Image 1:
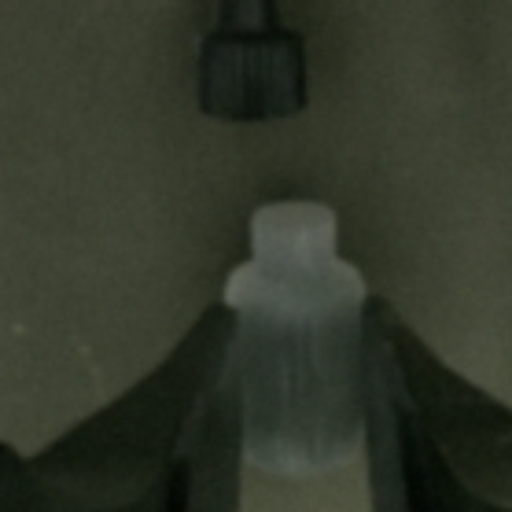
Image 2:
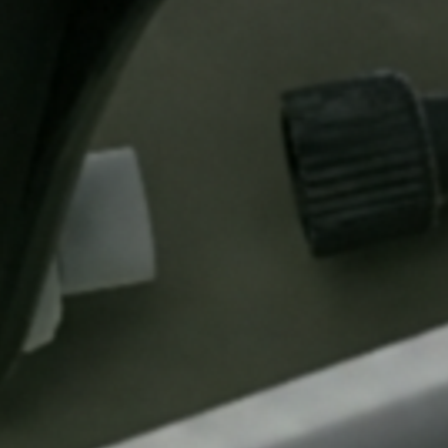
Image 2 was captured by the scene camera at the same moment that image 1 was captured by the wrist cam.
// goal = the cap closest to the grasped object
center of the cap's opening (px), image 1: (253, 107)
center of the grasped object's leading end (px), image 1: (293, 215)
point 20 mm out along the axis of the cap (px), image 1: (259, 233)
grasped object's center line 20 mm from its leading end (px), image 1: (296, 337)
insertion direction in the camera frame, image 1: [-0.04, -0.93, -0.37]
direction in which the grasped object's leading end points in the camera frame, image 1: [-0.03, -0.94, -0.33]
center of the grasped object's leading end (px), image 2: (141, 213)
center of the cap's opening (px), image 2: (295, 176)
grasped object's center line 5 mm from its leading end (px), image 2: (86, 223)
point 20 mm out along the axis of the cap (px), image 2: (78, 220)
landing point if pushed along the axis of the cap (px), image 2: (304, 180)
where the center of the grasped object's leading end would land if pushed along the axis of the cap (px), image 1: (289, 117)
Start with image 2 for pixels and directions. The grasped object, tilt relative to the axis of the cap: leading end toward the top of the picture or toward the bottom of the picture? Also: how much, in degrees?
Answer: down, 1.7 degrees
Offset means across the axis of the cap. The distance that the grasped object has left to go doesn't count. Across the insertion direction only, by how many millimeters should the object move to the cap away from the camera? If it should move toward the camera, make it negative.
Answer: +7.8 mm
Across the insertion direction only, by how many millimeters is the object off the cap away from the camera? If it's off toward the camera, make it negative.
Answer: -7.8 mm
